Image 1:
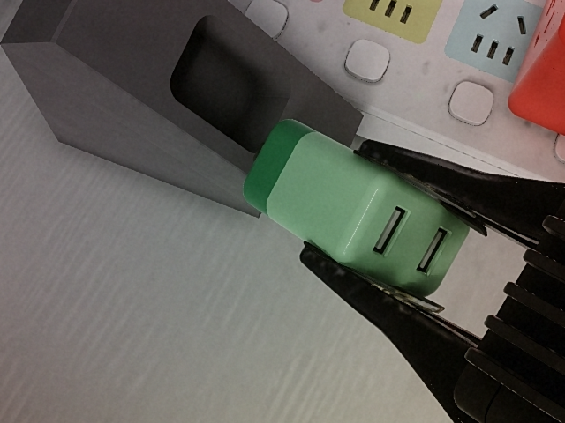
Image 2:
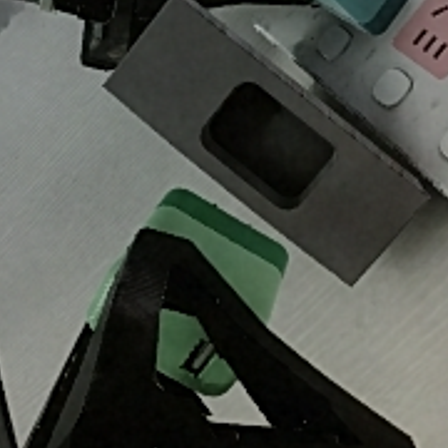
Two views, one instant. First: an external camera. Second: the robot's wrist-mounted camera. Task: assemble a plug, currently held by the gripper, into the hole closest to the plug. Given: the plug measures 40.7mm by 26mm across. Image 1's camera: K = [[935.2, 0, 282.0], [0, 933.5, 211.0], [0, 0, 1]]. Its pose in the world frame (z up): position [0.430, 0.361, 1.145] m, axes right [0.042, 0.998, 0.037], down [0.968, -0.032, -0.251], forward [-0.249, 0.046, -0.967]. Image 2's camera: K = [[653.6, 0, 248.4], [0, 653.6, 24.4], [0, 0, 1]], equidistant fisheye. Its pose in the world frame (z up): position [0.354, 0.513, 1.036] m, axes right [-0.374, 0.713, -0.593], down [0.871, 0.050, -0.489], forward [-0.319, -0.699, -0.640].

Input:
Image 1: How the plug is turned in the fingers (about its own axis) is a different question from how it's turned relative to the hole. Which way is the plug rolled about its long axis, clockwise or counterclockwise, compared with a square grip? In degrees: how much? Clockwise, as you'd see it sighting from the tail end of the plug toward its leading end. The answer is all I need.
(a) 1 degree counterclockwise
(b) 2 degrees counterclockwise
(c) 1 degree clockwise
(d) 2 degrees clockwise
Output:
b
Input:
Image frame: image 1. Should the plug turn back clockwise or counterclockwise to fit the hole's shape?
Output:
clockwise
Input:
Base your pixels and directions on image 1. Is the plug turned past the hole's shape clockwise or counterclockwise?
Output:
counterclockwise
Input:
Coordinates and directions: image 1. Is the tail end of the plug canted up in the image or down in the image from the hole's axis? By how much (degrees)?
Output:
15 degrees down
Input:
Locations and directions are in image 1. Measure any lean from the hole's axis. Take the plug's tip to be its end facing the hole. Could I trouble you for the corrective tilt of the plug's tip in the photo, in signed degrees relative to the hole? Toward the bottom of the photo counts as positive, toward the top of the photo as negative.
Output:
+15°
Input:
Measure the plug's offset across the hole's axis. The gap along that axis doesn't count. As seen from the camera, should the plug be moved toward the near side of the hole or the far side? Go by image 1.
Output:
far
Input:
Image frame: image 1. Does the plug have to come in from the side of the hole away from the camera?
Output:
No
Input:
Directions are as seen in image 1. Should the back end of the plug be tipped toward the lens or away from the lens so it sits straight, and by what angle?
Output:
Away from the lens, 3°
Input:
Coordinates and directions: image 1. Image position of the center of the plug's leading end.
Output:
(272, 158)
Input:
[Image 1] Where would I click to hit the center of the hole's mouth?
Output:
(233, 86)
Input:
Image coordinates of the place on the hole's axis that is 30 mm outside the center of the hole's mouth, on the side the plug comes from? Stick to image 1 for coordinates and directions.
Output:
(296, 88)
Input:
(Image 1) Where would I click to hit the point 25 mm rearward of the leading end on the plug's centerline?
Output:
(323, 189)
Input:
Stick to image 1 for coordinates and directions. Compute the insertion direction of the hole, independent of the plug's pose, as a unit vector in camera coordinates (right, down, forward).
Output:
[-0.65, -0.12, 0.75]
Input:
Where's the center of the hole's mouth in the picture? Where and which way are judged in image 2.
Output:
(267, 146)
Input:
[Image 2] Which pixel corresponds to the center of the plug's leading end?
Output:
(229, 219)
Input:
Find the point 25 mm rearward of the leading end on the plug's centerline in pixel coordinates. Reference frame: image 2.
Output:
(208, 261)
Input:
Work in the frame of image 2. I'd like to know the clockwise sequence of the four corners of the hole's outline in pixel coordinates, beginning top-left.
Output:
(245, 74), (343, 153), (289, 217), (193, 139)
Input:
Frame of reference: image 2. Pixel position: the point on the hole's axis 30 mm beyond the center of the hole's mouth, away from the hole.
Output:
(259, 161)
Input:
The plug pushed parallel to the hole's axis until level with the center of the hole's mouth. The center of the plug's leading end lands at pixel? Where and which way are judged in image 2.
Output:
(240, 199)
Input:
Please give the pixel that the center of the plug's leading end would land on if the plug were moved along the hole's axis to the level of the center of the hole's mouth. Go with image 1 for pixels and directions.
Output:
(216, 152)
